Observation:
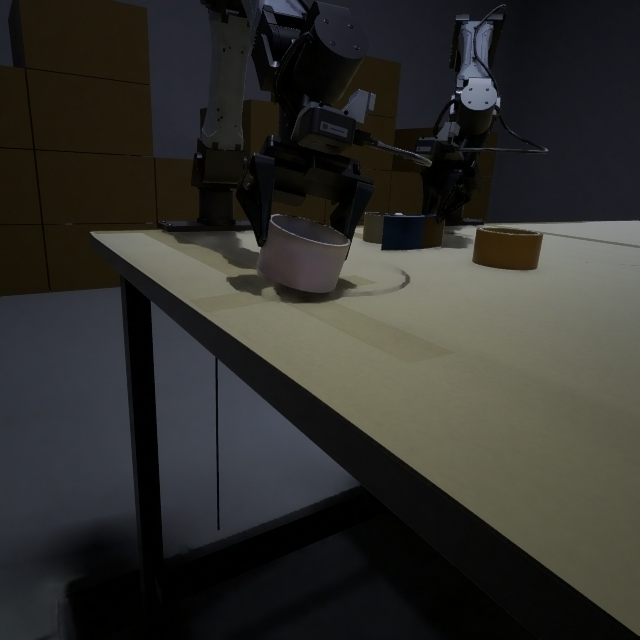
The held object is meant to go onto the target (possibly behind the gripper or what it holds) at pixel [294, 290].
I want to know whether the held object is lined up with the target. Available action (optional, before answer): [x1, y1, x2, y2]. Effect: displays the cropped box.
[150, 110, 500, 460]
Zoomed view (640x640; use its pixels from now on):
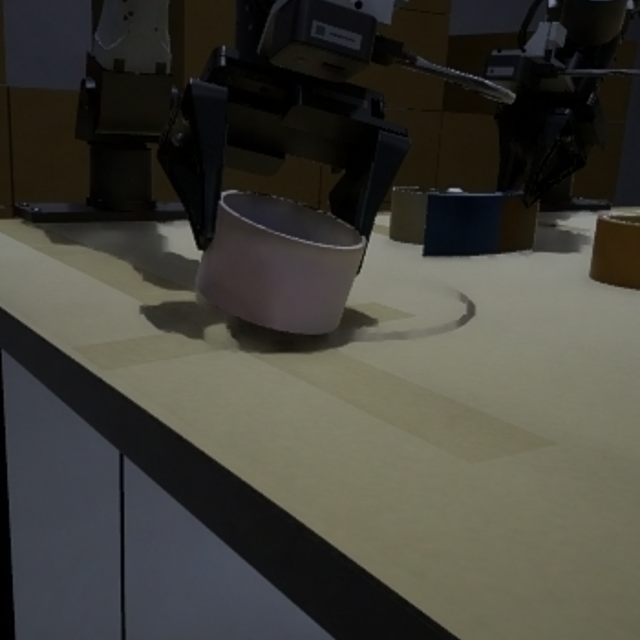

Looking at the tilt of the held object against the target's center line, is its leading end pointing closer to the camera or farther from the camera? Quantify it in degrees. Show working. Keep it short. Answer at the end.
If it were straight, the held object would be seen about 78° from end-on
It's seen about 71° from end-on
Its upper end leans 78 - 71 = 7° closer to the camera, so its leading end points farther from the camera
Answer: farther, 7°

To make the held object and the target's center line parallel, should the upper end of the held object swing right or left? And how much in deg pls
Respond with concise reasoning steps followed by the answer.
Leading end at (268,301)
30 mm back along its center line: (283,250)
If it were straight, that would be at (270,246)
The difference has a component of 13.3 px right
At about 1.86 px/mm, that's 13.3 / 1.86 = 7.2 mm
Its upper end leans asin(7.2 / 30) = 14° that way, so its leading end points left
Answer: left, 14°
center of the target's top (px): (263,330)
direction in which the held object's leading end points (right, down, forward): [-0.29, 0.87, 0.39]
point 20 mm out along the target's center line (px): (265,294)
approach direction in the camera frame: [-0.05, 0.96, 0.29]
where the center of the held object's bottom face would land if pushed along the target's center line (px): (266,329)
